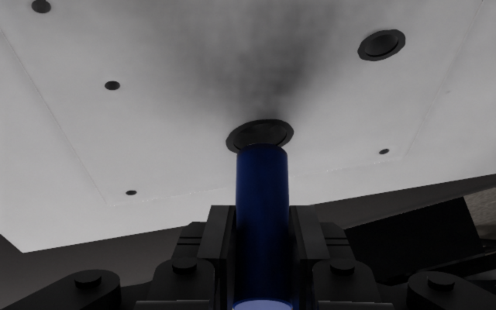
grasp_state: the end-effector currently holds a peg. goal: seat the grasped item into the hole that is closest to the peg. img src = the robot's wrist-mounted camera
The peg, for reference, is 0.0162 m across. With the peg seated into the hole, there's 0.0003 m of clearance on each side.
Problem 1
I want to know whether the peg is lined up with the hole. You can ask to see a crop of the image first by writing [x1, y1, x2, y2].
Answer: [150, 10, 450, 310]
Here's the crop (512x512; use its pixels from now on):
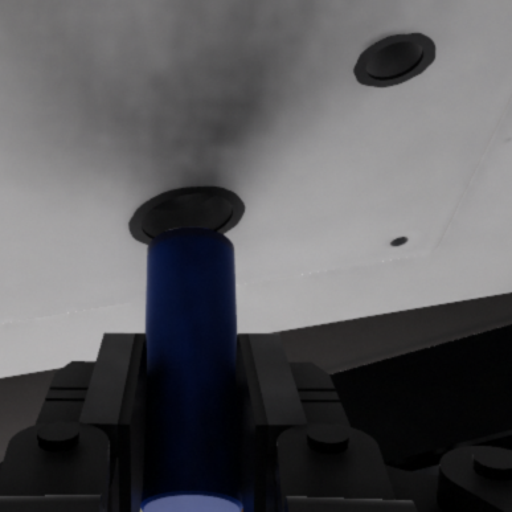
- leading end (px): [190, 249]
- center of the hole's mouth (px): [187, 219]
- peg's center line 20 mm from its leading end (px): [191, 345]
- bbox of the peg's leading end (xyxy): [147, 224, 234, 271]
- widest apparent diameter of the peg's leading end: 87 px
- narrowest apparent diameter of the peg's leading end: 47 px
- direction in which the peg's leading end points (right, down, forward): [0.01, -0.84, 0.54]
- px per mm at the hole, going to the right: 5.4
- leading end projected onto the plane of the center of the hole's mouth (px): [186, 230]
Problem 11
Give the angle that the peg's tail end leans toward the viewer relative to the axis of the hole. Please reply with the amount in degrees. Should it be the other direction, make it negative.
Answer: 5.5
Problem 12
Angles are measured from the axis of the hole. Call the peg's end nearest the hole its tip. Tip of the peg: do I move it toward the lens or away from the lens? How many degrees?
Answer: Toward the lens, 5.5°
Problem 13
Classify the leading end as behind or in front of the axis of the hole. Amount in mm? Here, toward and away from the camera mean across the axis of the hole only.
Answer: 4.1 mm behind
